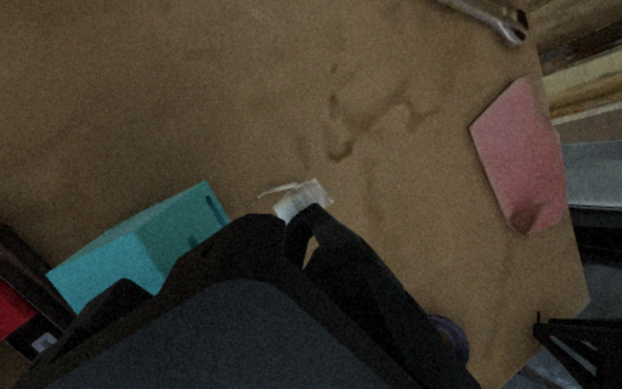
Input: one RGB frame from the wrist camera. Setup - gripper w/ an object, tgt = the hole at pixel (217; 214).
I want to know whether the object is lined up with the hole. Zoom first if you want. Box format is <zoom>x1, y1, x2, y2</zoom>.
<zoom>150, 150, 350, 350</zoom>
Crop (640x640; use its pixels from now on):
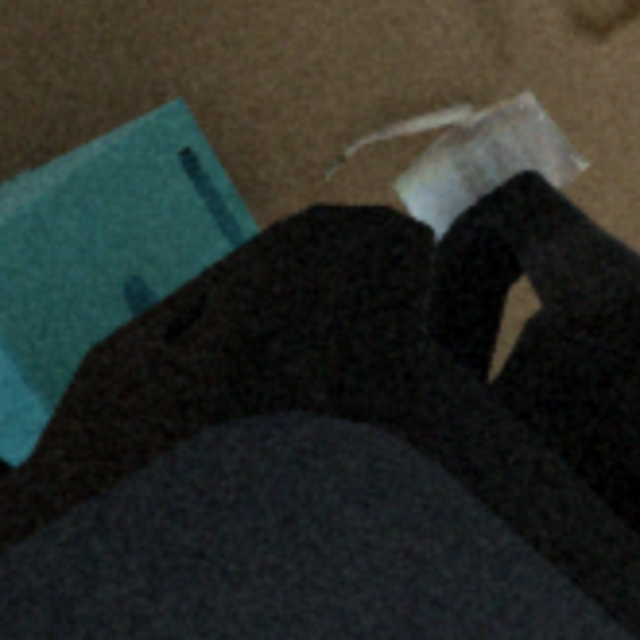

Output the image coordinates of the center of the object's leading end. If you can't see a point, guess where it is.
[415, 219]

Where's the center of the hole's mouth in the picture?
[218, 208]

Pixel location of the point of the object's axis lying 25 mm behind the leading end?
[554, 135]

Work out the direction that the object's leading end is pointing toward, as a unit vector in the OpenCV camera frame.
[-0.85, 0.52, 0.01]

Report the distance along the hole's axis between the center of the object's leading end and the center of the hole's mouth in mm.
30.2 mm

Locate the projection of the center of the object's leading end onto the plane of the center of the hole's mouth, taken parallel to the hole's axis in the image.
[242, 303]

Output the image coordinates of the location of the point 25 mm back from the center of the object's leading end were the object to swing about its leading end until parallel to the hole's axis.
[562, 148]

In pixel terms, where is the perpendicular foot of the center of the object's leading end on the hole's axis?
[382, 128]

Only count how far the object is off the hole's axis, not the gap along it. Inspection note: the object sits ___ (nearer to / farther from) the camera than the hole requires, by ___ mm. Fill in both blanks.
Nearer to, 9.3 mm

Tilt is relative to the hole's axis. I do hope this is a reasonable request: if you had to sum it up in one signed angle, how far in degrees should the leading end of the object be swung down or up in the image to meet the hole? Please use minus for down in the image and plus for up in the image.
+5°

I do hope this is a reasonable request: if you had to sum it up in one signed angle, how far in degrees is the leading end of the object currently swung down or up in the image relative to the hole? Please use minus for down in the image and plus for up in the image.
-5°

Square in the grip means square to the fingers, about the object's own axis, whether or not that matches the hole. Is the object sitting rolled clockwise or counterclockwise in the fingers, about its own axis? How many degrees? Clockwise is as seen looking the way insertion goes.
clockwise, 7°

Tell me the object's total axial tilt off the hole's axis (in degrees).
6°
